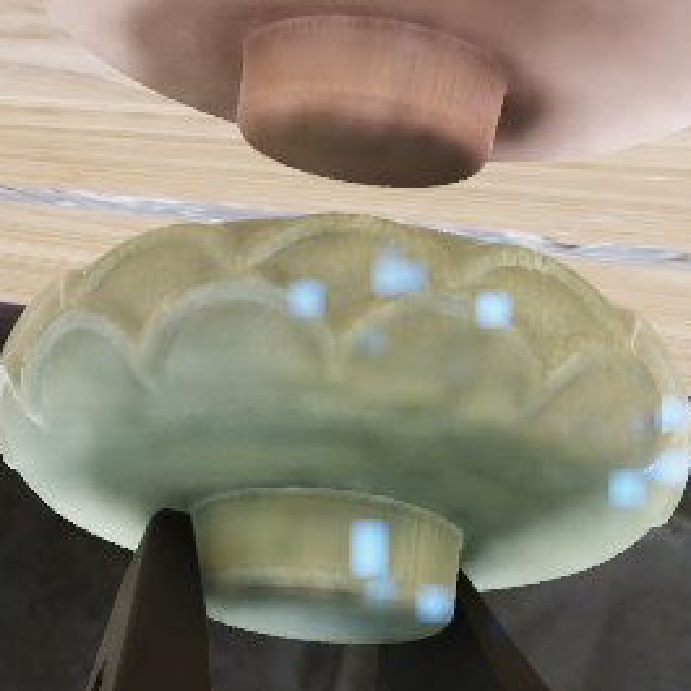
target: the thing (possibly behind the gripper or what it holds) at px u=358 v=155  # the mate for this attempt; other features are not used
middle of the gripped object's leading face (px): [337, 368]
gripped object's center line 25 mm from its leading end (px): [317, 604]
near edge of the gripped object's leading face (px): [359, 196]
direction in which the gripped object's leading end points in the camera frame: [0.11, -0.93, 0.34]
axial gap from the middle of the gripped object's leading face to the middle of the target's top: 22 mm
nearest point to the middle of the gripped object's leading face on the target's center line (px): [322, 363]
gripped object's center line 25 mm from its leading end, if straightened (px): [296, 605]
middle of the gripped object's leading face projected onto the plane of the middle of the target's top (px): [373, 163]
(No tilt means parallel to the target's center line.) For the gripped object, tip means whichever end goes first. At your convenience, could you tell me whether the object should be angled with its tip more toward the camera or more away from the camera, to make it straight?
Toward
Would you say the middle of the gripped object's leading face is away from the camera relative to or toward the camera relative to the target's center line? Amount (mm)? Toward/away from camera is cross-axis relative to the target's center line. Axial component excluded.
away, 2 mm
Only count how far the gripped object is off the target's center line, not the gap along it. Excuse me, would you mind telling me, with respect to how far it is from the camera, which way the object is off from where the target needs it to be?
Too far from the camera
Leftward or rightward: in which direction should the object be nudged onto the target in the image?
Leftward
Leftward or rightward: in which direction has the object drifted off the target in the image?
Rightward
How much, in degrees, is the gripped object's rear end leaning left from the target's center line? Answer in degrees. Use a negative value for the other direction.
-4
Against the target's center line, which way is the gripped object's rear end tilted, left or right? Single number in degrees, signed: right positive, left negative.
4
